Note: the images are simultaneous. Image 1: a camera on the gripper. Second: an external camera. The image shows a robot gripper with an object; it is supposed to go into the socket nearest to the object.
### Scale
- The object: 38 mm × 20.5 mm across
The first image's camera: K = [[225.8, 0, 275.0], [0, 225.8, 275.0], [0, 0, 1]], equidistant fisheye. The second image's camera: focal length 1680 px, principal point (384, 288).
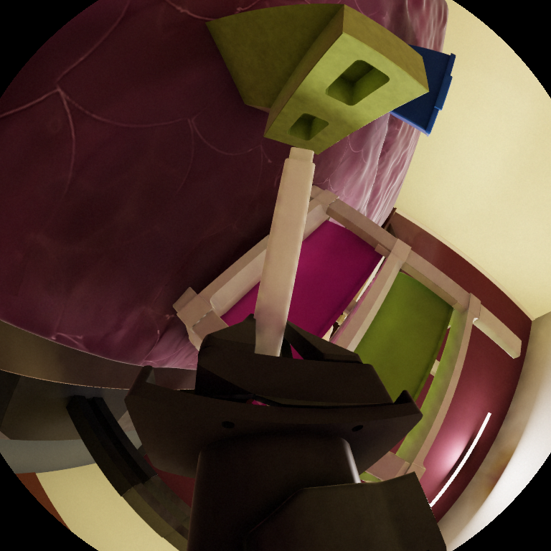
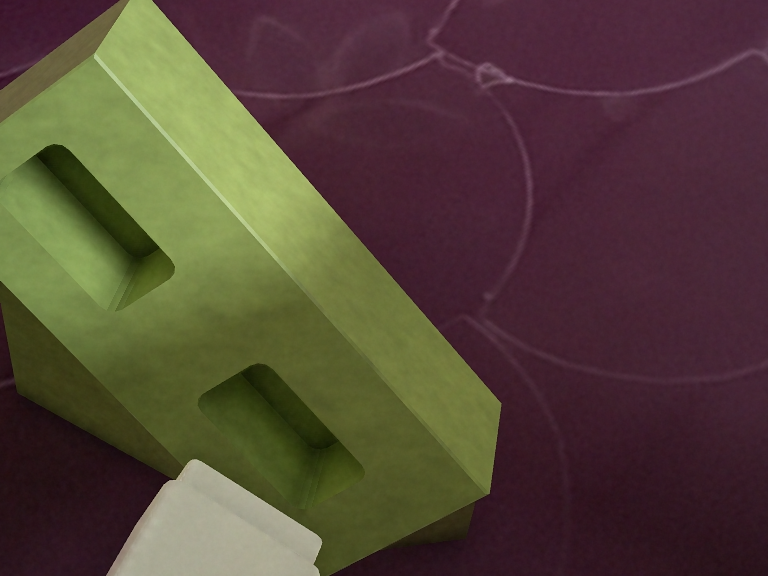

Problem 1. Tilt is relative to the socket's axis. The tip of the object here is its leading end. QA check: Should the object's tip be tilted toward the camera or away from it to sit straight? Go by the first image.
The tip should be tilted 6.1° toward the camera.
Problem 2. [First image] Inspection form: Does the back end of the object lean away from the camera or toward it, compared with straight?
The back end leans 6.1° toward the camera.
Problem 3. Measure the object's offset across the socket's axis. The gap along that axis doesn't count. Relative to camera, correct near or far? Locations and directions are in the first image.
Far
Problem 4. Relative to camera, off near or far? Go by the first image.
Near
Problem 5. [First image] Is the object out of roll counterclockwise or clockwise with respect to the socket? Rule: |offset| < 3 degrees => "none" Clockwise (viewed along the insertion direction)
Counterclockwise
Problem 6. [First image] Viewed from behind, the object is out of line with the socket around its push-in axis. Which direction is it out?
Counterclockwise
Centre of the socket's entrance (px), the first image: (306, 128)
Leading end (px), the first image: (301, 160)
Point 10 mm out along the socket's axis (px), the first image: (304, 138)
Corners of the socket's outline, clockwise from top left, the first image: (304, 112), (330, 123), (308, 141), (285, 133)
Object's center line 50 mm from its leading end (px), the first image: (289, 221)
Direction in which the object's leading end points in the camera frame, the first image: [0.19, -0.98, 0.00]
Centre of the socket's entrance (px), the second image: (281, 438)
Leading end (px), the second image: (242, 521)
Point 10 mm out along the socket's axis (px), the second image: (273, 465)
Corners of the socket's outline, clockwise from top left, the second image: (191, 400), (262, 358), (371, 475), (299, 513)
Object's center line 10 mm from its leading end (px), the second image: (227, 550)
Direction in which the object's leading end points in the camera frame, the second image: [0.23, -0.48, 0.85]
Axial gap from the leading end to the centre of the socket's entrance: 32 mm
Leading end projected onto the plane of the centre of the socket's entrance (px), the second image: (270, 430)
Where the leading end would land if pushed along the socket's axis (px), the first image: (307, 126)
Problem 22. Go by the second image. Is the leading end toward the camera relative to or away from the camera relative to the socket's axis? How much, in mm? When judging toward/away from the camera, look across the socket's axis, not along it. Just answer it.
Toward, 1 mm
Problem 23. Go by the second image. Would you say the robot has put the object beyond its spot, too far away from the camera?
No
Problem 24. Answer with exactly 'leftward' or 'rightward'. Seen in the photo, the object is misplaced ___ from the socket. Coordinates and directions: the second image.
leftward
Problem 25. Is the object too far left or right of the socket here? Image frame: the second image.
left
